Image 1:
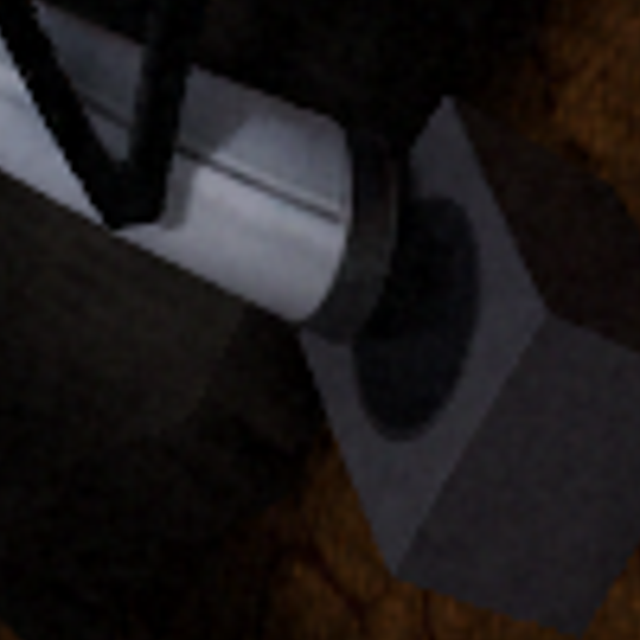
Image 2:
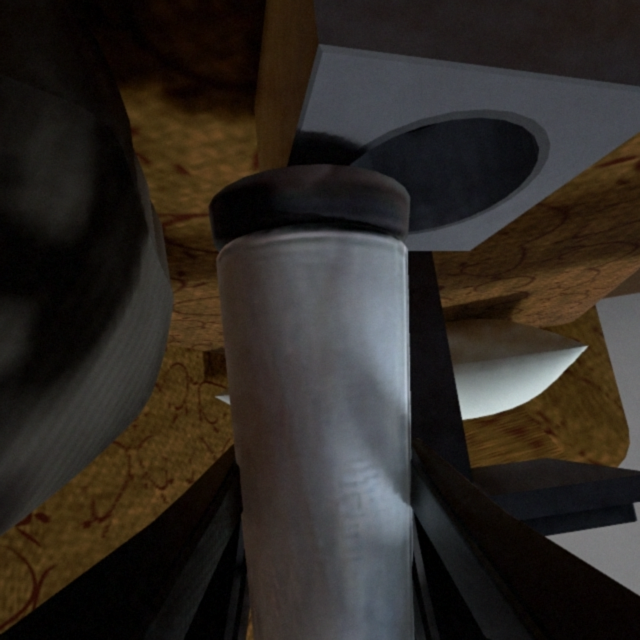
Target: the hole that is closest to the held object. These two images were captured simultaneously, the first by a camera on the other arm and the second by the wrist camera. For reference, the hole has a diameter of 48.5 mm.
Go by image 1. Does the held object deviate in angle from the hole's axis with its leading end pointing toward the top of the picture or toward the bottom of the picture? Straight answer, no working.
up
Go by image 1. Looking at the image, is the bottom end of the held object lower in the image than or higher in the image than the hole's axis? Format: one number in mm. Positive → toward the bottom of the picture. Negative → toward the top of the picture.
-10
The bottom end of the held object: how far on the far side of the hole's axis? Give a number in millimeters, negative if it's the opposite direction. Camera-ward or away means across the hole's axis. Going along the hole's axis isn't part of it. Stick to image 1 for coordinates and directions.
29
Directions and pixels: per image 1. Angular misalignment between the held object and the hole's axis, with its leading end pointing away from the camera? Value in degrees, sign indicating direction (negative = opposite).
-3
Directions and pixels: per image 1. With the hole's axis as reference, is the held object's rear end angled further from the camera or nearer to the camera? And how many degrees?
3 degrees further
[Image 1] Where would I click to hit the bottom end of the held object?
(351, 236)
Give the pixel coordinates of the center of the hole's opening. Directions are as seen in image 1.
(414, 316)
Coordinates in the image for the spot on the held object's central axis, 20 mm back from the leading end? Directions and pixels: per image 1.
(277, 205)
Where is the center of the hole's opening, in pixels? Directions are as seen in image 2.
(429, 188)
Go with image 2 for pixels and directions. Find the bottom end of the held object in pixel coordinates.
(310, 214)
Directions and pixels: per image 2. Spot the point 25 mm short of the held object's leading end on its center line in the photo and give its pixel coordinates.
(316, 318)
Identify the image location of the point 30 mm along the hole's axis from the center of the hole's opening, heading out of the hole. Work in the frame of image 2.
(450, 304)
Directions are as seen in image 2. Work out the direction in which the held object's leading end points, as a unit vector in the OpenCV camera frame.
[-0.06, -0.99, 0.14]
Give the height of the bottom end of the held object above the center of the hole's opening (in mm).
5
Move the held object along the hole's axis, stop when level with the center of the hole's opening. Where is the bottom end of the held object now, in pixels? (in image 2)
(308, 195)
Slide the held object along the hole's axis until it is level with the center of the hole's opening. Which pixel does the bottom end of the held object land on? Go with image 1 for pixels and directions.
(369, 245)
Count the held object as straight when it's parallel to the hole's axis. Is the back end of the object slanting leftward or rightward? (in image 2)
It slants leftward.
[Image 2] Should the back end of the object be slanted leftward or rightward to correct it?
It should be slanted rightward.
